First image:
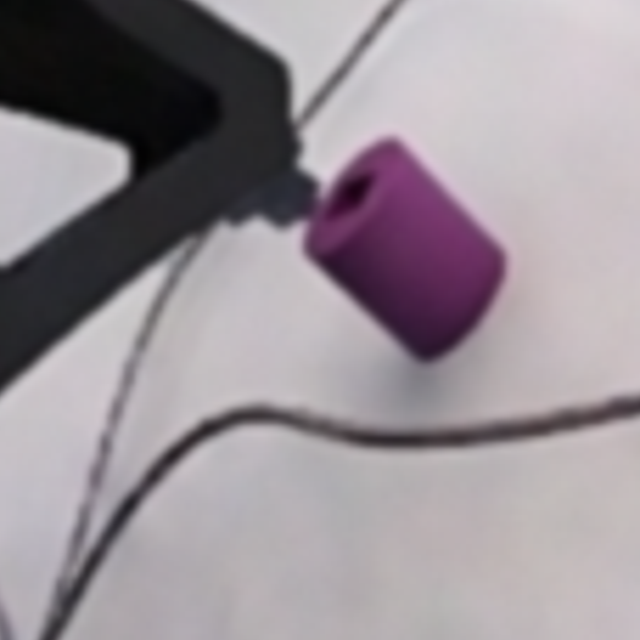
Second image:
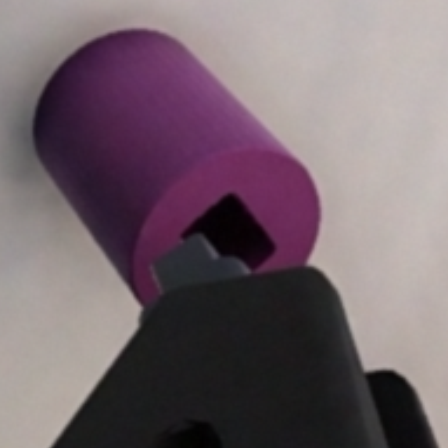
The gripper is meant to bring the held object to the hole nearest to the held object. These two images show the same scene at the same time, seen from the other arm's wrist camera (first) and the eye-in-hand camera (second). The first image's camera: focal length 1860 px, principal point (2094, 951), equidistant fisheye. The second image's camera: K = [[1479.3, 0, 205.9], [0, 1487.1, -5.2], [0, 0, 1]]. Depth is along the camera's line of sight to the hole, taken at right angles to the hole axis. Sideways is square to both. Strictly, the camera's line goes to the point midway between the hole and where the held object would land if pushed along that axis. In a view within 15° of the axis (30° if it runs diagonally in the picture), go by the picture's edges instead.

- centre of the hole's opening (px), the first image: (351, 195)
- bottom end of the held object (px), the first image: (301, 207)
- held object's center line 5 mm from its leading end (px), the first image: (277, 190)
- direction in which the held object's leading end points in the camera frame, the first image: [0.00, 0.17, 0.99]
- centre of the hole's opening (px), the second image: (229, 242)
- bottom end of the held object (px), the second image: (196, 274)
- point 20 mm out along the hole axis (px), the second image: (336, 370)
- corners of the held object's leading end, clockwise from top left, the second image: (147, 265), (198, 230), (243, 283), (194, 317)
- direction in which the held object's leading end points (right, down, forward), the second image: [-0.31, -0.49, 0.81]
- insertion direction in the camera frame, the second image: [-0.44, -0.40, 0.81]
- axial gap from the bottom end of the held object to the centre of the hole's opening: 5 mm
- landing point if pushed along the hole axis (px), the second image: (173, 245)
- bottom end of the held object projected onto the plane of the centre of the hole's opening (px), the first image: (321, 227)
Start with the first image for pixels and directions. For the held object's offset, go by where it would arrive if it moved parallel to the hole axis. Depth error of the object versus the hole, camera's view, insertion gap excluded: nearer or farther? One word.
farther
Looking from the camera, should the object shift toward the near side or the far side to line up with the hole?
Near side
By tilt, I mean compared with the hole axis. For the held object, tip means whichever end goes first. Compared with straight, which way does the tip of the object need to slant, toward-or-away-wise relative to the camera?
Toward the camera
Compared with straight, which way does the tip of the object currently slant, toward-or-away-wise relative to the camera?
Away from the camera
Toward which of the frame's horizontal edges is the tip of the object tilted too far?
Toward the top edge
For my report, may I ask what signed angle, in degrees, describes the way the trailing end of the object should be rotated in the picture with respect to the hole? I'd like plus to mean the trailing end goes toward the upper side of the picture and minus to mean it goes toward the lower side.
+7.8°
